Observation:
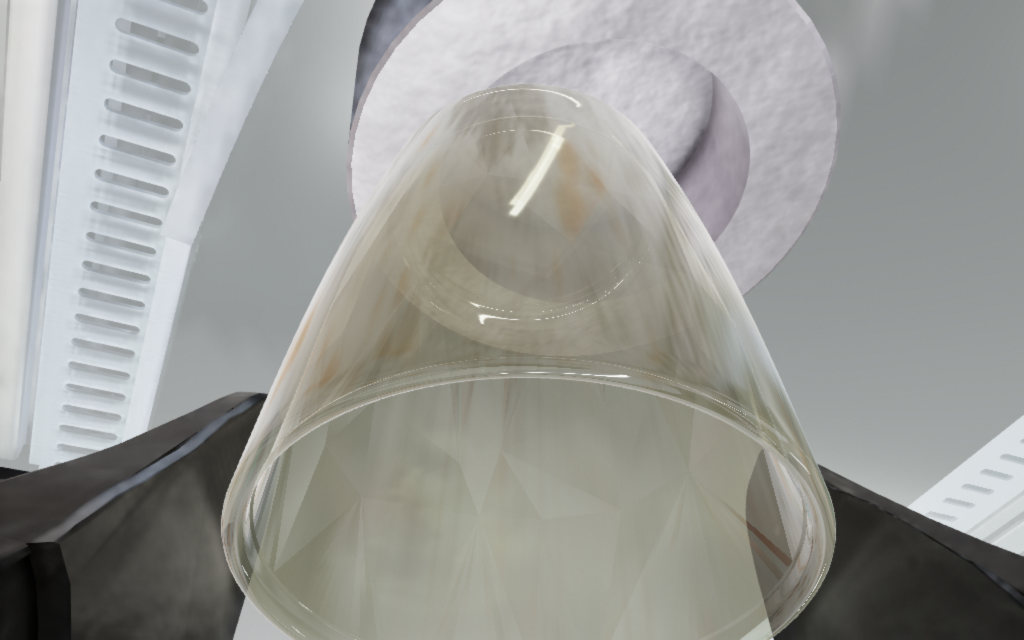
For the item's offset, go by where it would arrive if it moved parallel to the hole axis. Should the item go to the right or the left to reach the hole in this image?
The right
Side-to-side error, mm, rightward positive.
-14.8 mm
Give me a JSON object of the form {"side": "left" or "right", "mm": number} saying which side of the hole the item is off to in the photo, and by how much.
{"side": "left", "mm": 14.8}
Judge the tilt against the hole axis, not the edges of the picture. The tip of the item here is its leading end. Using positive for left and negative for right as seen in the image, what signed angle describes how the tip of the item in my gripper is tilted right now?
-5°
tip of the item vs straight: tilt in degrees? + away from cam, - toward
+2°
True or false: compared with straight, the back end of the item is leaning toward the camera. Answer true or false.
true
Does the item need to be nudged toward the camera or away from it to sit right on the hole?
Away from it
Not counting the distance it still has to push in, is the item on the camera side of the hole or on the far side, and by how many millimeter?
On the camera side, 15.4 mm.
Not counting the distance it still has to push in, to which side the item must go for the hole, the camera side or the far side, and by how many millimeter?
To the far side, 15.4 mm.
